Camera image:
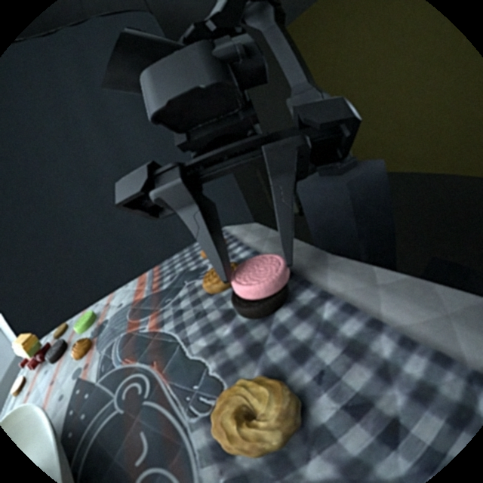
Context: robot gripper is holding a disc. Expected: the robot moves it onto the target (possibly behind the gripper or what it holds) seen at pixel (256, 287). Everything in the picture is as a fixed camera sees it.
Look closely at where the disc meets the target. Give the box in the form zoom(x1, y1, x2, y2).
zoom(210, 240, 320, 350)
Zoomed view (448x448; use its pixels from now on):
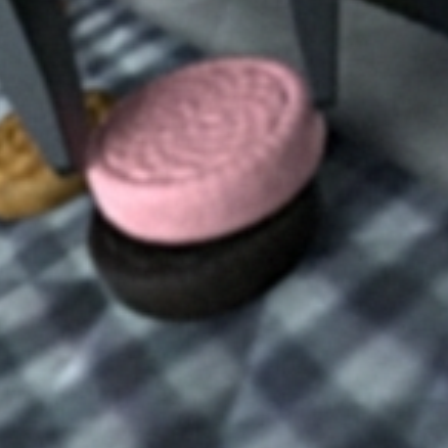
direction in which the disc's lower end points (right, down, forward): [0.34, 0.87, 0.36]
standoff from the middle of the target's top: 2.2 mm
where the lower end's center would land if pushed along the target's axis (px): [216, 174]
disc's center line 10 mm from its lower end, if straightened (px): [190, 118]
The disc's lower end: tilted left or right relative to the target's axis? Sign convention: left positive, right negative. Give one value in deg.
4.1
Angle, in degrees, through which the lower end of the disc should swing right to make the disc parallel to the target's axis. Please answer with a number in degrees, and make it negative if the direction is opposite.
4.1
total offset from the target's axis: 5.4 mm
